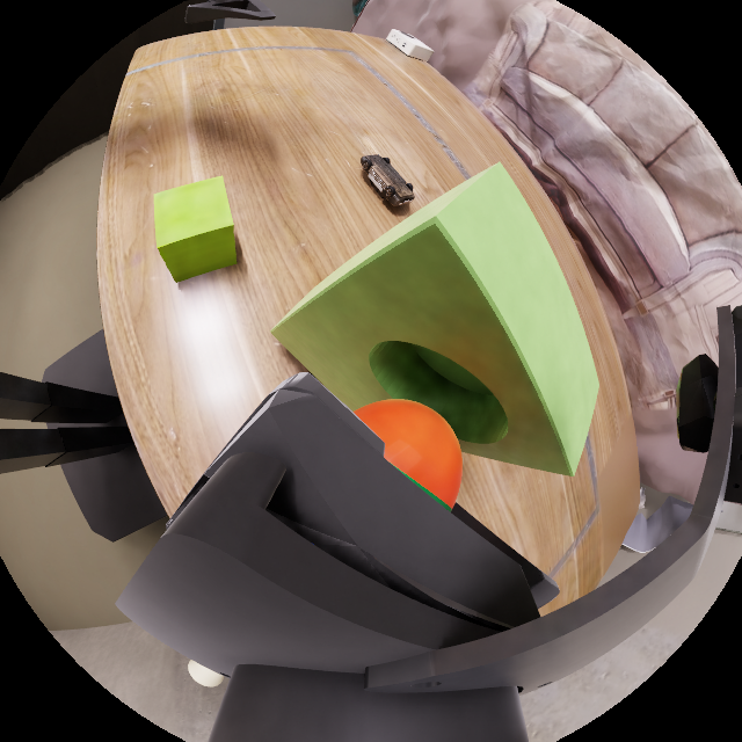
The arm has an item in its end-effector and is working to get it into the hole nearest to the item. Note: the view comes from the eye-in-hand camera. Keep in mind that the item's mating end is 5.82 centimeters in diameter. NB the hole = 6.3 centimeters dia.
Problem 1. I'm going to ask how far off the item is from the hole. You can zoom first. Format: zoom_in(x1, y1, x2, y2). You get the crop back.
zoom_in(300, 180, 590, 470)
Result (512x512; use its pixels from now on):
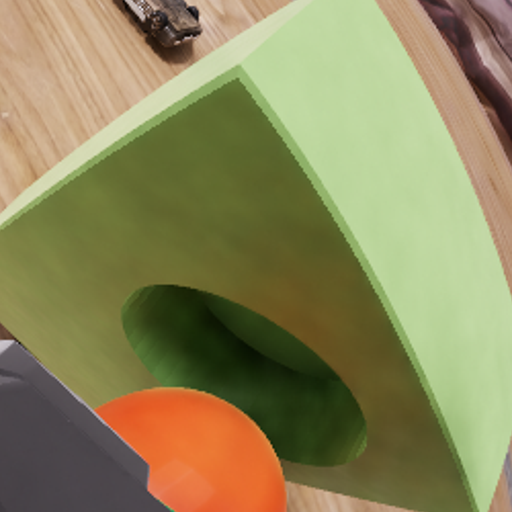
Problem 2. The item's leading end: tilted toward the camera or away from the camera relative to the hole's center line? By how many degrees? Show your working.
If it were straight, the item would be seen about 69° from end-on
It's seen about 73° from end-on
Its tail end leans 73 - 69 = 4° away from the camera, so its leading end points toward the camera
=> toward, 4°
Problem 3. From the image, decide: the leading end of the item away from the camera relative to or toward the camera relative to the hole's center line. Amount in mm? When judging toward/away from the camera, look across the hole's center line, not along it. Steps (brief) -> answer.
Leading end at (234, 412), hole at (236, 387)
Gap along the axis ≈ 1.0 mm
Pushed straight in, it lands at (236, 409)
Its miss has a component of 18.6 px away from the camera
Scale that way ≈ 1.64 px/mm
Offset = 18.6 / 1.64 = 11.3 mm
=> away, 11.3 mm
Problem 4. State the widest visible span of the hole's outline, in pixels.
281 px
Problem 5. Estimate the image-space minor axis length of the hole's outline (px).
120 px
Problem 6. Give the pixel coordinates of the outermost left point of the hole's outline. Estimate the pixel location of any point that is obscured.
(120, 314)
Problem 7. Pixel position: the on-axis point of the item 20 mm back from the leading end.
(186, 479)
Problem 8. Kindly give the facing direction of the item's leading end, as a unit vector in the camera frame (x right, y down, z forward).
[0.61, -0.74, 0.27]
